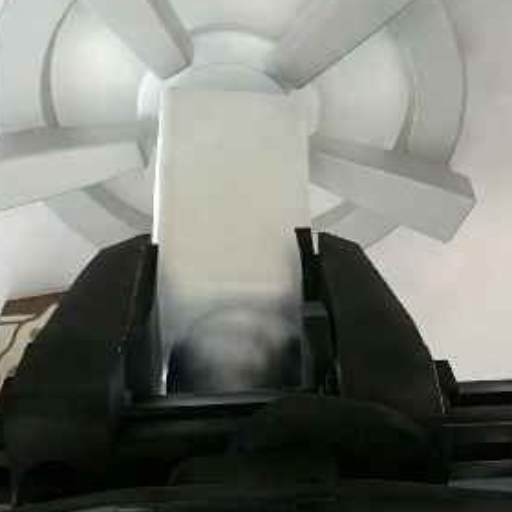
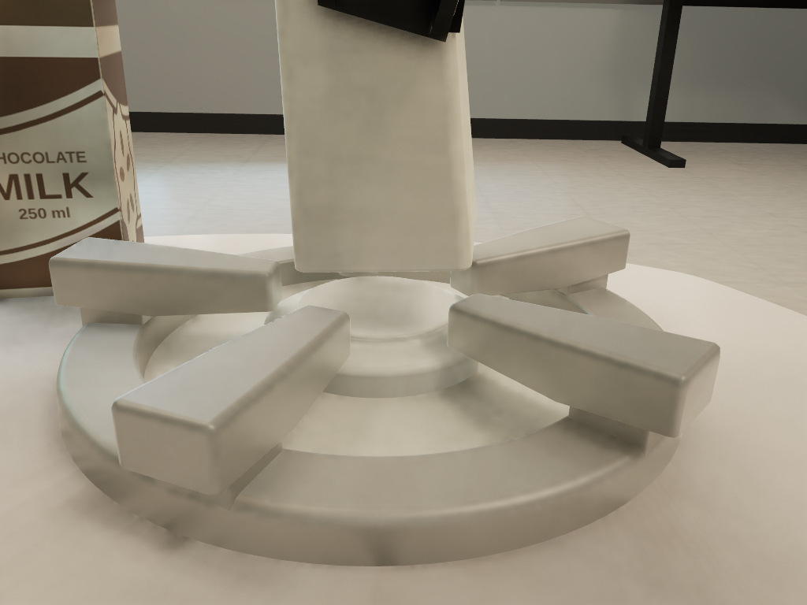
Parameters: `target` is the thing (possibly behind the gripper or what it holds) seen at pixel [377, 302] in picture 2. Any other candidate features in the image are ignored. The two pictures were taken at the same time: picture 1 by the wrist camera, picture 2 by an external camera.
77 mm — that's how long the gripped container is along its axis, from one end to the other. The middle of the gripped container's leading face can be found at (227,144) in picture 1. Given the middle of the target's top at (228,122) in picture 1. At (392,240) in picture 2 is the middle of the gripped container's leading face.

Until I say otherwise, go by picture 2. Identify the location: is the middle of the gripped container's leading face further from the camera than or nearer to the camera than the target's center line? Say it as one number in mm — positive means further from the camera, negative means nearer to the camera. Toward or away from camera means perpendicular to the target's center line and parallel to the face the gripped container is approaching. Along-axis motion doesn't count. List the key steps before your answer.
Picture 2: leading end at (392,240), target at (377,302)
Picture 1: leading end at (227,144), target at (228,122)
Let g be the gap along the axis, d the offset away from picture 2's camera, and s the offset to the right in picture 2
s ≈ 3.1 mm
In picture 2 it looks 13.2 mm out along the axis: 0.93 g + 0.37 d = 13.2
In picture 1 it looks 0.4 mm across the axis (right is positive): -0.99 d - 0.12 s = 0.4
Solving: g = 14.5 mm, d = -0.8 mm
So: -0.8
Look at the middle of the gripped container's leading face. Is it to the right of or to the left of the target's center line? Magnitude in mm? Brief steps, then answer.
Leading end at (392,240), target at (377,302)
Gap along the axis ≈ 14.6 mm
Pushed straight on, it lands at (391,304)
Its miss has a component of 14.1 px to the right
Scale that way ≈ 4.51 px/mm
Offset = 14.1 / 4.51 = 3.1 mm
So: 3.1 mm right
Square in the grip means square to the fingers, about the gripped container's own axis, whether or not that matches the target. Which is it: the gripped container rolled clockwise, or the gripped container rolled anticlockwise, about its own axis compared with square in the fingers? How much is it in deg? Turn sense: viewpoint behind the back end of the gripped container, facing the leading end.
7 degrees clockwise
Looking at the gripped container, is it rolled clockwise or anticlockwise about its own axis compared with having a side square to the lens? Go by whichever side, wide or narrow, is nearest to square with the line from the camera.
clockwise
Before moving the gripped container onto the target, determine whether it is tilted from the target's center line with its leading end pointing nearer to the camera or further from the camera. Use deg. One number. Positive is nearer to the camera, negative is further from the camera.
-3
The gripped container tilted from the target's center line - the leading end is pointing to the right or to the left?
right
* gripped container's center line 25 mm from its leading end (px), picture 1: (228,218)
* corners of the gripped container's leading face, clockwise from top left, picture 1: (162,84), (306,95), (286,198), (154,191)
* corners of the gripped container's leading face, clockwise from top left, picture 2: (331,216), (477,213), (471,272), (292,273)
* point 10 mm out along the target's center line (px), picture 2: (378,260)
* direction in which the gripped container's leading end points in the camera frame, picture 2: [0.06, 0.90, 0.43]
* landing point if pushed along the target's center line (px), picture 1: (230,112)
